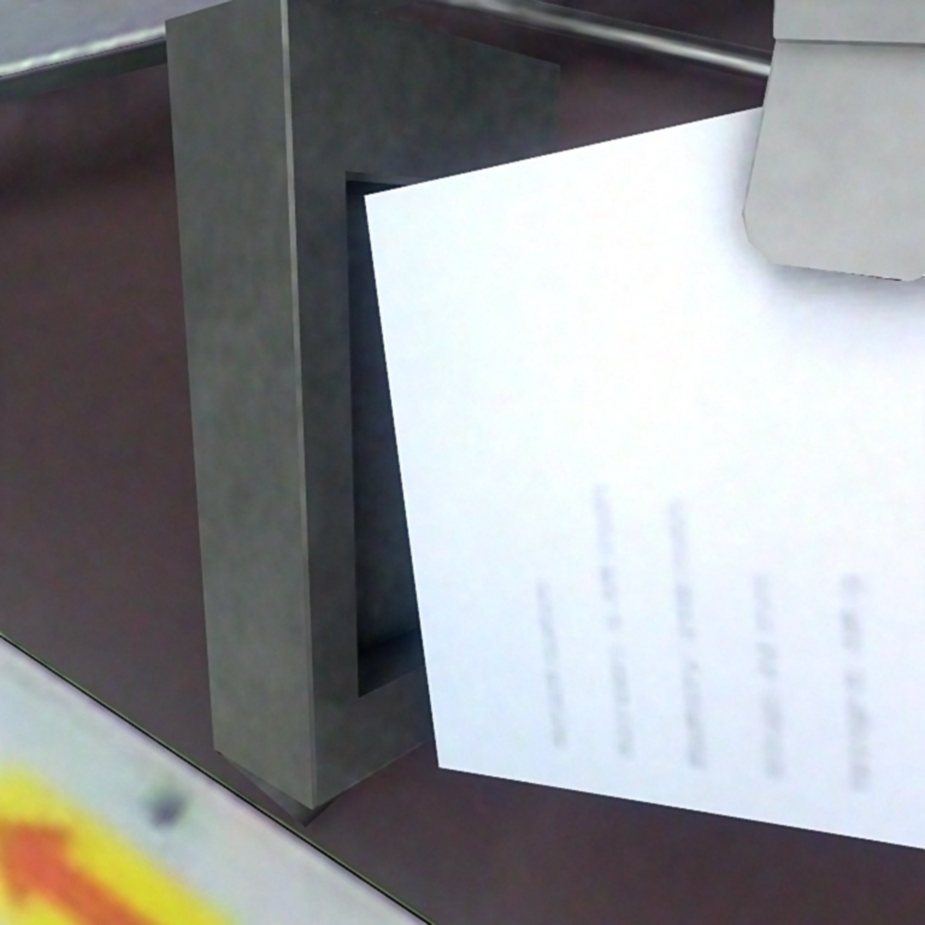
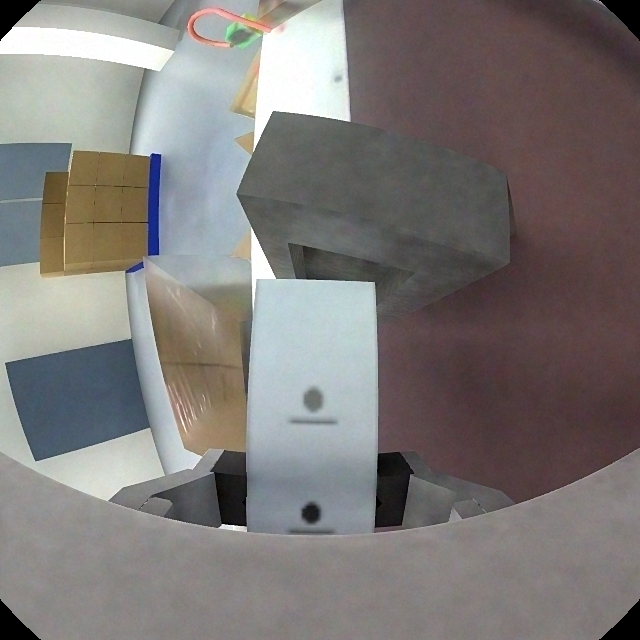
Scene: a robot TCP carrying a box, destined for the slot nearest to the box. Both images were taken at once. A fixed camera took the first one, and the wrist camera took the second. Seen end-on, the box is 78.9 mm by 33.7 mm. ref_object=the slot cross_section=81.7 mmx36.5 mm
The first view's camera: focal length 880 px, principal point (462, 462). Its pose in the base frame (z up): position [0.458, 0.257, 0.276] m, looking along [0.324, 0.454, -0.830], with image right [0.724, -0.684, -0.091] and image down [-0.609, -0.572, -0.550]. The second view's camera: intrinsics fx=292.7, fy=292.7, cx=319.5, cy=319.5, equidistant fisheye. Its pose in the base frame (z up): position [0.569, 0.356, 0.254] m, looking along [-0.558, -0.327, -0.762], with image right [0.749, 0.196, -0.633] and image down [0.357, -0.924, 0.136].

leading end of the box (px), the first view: (464, 471)
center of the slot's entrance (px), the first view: (433, 435)
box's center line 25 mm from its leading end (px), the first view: (622, 466)
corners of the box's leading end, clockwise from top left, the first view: (364, 195), (486, 211), (537, 674), (439, 767)
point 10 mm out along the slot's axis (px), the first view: (479, 443)
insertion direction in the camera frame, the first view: [-0.76, -0.15, 0.63]
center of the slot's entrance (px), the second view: (339, 290)
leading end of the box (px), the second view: (313, 319)
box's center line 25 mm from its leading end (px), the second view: (312, 380)
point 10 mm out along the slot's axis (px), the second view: (334, 314)
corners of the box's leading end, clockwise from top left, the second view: (256, 278), (374, 282), (343, 340), (281, 338)
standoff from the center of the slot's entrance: 13.5 mm
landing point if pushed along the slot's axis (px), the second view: (321, 287)
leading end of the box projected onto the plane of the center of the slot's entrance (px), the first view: (400, 457)

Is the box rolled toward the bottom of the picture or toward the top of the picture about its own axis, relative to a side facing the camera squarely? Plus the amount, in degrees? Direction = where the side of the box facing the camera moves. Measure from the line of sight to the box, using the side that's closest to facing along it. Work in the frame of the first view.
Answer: 10° down

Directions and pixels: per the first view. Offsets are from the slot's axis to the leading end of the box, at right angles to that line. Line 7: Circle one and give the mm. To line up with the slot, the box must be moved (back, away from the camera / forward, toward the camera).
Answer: Back, away from the camera, 6.8 mm

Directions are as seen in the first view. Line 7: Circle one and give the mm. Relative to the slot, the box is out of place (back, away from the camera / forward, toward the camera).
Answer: Forward, toward the camera, 6.8 mm

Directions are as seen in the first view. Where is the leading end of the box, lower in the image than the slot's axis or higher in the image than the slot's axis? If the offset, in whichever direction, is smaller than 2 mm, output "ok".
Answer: lower

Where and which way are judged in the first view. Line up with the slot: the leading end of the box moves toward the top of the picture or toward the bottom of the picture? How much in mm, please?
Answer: 4.7 mm up

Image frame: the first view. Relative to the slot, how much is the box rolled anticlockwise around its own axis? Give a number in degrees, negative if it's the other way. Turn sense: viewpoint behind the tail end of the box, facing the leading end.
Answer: 0

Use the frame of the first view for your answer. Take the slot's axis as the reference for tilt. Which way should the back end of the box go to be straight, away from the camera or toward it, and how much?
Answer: Toward the camera, 9 degrees.

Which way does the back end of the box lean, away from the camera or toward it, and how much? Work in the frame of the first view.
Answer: Away from the camera, 9 degrees.

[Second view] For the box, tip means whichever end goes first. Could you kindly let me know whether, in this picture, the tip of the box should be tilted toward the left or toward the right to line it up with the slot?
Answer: The tip should be tilted toward the right.
